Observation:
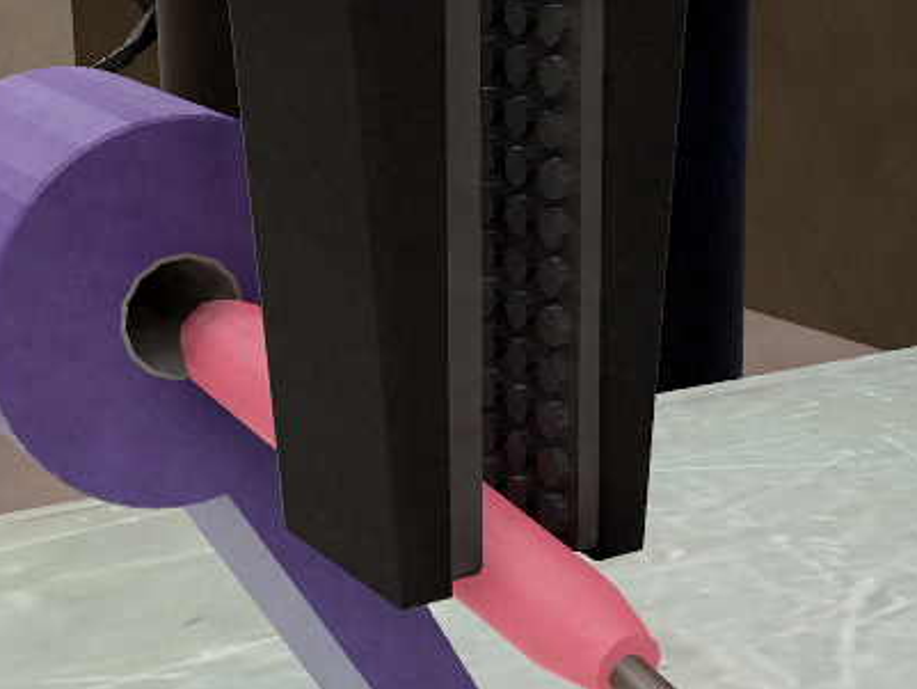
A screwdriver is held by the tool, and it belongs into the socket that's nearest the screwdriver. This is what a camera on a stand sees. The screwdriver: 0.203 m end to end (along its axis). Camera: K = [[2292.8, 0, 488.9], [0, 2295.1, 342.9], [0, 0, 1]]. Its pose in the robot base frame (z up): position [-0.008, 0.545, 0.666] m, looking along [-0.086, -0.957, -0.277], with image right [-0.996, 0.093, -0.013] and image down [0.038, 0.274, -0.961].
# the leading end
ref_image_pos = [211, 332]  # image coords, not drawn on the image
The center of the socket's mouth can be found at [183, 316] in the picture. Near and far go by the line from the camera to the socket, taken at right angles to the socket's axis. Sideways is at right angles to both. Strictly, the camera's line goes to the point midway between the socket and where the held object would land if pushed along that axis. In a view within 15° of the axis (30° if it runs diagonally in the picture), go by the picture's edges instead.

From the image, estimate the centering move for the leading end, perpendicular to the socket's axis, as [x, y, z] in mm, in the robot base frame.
[2.2, 1.0, 1.7]
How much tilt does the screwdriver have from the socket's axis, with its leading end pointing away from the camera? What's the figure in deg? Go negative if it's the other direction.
-6
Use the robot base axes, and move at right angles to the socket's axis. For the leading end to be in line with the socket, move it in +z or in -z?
+z
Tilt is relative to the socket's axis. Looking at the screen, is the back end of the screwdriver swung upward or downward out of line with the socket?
downward
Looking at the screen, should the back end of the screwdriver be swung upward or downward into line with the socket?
upward
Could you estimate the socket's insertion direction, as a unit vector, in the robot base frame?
[0.41, -0.91, 0.00]
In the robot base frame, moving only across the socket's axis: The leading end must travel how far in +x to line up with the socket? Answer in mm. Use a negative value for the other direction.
2
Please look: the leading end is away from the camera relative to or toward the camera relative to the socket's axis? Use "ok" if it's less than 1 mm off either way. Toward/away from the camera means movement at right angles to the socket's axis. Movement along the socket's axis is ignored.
Away
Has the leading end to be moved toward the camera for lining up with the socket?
Yes
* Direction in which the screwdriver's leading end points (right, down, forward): [-0.52, -0.36, 0.77]
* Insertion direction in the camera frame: [-0.49, -0.23, 0.84]
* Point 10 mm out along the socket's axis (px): [222, 339]
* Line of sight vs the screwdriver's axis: 34 degrees
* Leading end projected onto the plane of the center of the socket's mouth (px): [206, 328]
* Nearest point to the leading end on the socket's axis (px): [188, 319]
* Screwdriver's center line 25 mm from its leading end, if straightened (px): [319, 395]
